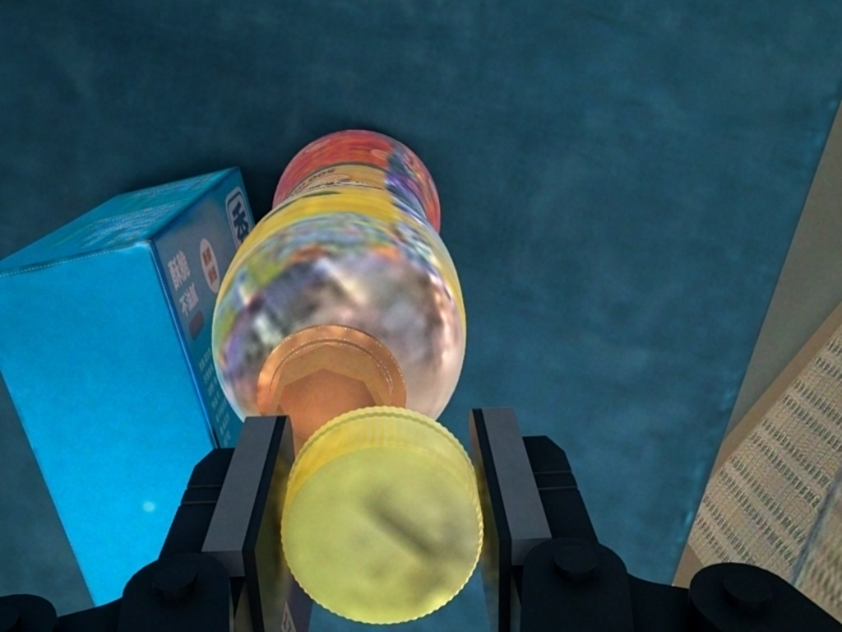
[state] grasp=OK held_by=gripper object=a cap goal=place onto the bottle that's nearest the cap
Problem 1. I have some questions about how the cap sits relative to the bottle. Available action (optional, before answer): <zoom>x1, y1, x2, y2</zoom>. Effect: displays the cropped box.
<zoom>130, 192, 570, 632</zoom>
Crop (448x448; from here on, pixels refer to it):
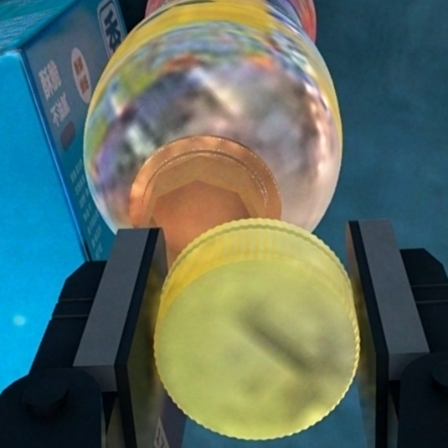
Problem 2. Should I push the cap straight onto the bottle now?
No. Swing the cap's back end 3.0 deg away from the viewer, pivoting on its leading end. Shift the cap 11.4 mm to the left and 4.5 mm away from the viewer. Then guide it straight on.
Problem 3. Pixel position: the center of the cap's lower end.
[257, 308]
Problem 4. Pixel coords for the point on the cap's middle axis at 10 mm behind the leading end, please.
[256, 339]
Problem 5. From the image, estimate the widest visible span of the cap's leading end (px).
194 px
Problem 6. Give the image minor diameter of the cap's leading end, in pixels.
176 px
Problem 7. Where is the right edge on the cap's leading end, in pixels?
[353, 319]
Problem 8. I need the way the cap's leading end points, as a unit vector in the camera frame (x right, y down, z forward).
[-0.02, -0.25, 0.97]
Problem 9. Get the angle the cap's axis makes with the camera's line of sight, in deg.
26.2 deg
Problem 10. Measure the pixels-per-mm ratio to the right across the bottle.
5.1
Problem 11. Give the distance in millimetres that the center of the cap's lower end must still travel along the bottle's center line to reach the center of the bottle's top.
35.4 mm
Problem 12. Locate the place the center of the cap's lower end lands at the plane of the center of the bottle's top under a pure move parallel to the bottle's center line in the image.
[261, 218]
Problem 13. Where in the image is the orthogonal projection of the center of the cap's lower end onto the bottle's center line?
[182, 325]
